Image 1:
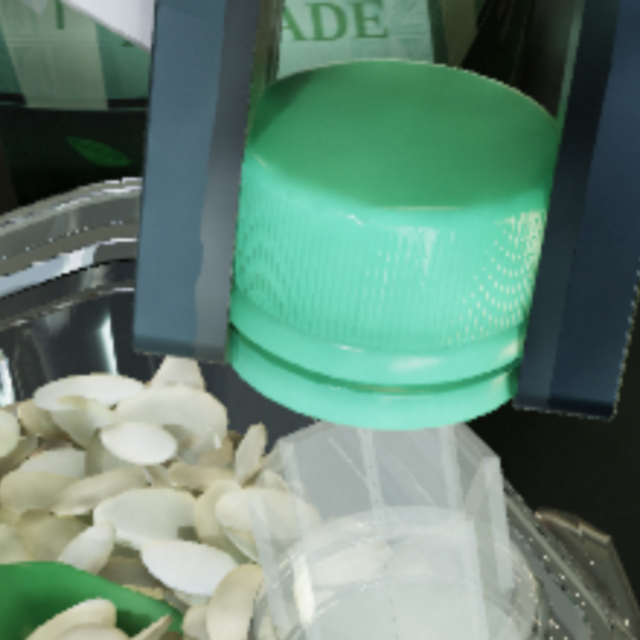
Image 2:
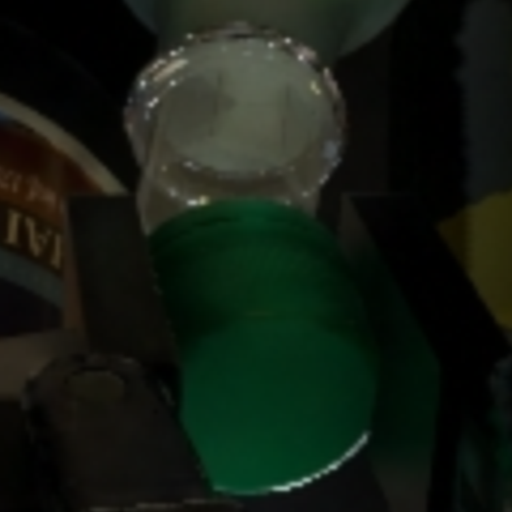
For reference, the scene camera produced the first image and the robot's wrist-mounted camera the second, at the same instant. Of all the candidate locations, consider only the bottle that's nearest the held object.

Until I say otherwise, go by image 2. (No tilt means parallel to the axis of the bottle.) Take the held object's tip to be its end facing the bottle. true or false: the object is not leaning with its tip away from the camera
false
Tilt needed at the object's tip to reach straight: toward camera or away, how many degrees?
Toward, 4°
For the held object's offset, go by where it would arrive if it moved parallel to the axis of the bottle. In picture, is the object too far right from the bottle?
Yes
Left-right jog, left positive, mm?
2.2 mm
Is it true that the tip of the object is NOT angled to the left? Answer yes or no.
no
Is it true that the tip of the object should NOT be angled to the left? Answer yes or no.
yes
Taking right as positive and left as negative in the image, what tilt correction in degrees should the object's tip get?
13°
